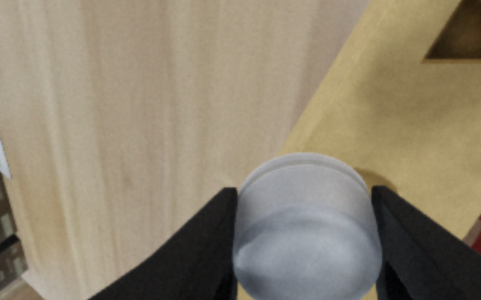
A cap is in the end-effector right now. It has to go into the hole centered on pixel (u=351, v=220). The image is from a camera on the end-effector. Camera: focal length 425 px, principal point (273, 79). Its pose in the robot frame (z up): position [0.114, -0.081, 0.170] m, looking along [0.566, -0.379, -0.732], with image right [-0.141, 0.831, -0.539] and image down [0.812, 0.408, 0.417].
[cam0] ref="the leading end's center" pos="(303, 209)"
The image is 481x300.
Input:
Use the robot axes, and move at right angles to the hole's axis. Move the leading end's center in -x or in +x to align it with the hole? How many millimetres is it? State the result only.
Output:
+x, 15.5 mm

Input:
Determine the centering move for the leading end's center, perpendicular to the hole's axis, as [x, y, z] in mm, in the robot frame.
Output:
[15.5, 19.8, -2.5]

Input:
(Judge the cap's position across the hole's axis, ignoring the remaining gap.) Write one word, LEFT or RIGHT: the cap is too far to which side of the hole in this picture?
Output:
LEFT

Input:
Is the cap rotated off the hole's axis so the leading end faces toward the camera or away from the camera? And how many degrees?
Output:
Toward, 12.9°

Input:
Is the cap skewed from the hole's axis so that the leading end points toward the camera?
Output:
Yes

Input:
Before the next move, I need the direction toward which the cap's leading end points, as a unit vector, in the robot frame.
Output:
[0.19, -0.49, -0.85]

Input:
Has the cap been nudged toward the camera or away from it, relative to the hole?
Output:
Toward it

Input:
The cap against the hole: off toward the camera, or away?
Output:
toward the camera

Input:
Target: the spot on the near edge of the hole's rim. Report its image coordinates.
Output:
(341, 168)

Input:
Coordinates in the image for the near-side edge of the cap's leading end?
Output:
(290, 153)

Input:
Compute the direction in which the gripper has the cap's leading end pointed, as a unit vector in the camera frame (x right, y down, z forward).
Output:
[0.02, -0.40, 0.92]

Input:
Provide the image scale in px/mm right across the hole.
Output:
3.3

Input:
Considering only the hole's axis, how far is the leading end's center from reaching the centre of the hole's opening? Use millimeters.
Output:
31.7 mm

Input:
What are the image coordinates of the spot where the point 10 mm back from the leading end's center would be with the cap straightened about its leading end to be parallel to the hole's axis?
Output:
(305, 233)

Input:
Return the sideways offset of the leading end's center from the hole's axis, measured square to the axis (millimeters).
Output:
25.3 mm
